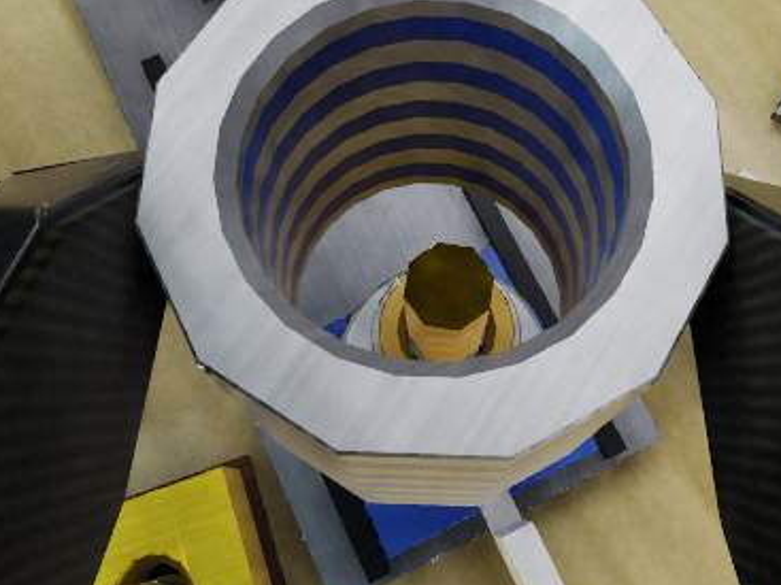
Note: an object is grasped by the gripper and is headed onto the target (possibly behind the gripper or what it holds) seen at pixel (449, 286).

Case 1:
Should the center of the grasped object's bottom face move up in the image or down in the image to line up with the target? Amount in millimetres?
Up, 4.0 mm

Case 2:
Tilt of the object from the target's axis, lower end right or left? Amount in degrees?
Left, 1 deg

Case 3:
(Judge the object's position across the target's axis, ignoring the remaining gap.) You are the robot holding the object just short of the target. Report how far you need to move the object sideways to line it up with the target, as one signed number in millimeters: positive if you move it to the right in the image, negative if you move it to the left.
+2.6 mm

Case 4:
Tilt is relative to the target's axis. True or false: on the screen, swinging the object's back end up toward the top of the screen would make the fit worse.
True

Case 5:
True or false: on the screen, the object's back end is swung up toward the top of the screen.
True

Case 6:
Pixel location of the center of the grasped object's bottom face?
(428, 307)

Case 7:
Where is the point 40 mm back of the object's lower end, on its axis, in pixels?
(433, 178)

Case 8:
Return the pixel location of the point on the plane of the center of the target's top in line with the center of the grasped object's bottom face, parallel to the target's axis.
(429, 317)
